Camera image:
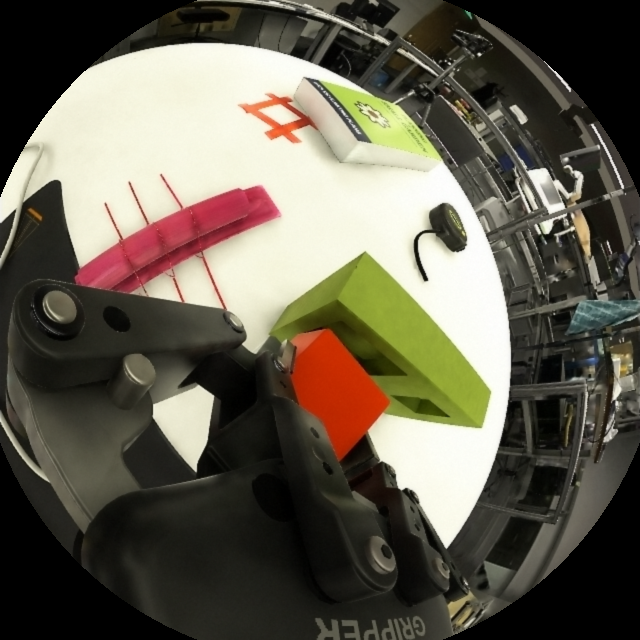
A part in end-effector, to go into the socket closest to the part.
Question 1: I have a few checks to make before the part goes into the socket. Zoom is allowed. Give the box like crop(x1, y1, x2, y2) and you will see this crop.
crop(260, 230, 450, 420)
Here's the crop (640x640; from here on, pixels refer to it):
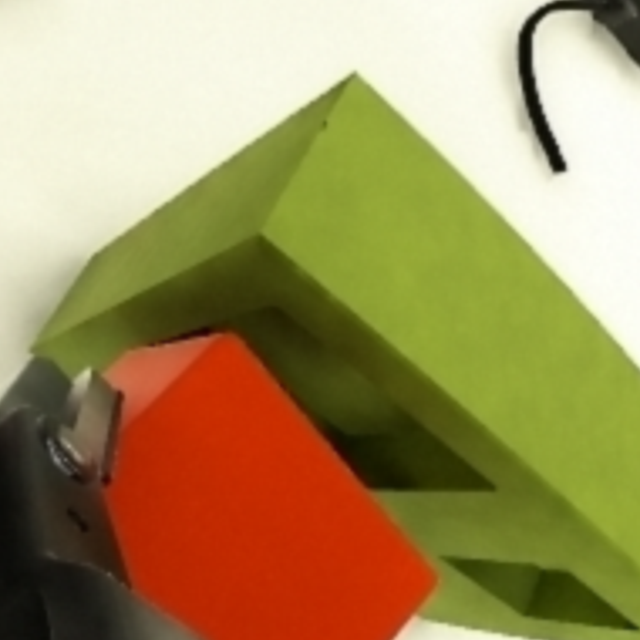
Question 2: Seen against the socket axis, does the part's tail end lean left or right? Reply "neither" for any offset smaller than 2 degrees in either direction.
left
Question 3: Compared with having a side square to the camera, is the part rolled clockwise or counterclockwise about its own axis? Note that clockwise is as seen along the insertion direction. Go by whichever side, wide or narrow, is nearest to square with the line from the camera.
clockwise
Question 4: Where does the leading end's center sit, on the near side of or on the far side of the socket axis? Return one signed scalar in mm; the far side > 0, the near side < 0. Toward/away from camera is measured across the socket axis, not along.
-5.8
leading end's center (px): (272,453)
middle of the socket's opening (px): (304,417)
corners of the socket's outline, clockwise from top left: (133,350), (273,303), (502,491), (322,488)
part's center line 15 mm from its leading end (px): (208,519)
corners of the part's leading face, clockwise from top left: (130,346), (234,325), (448,580), (295,531)
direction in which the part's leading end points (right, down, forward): [0.69, -0.65, 0.33]
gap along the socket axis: 10.0 mm
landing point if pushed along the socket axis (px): (299,401)
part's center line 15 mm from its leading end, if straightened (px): (228,533)
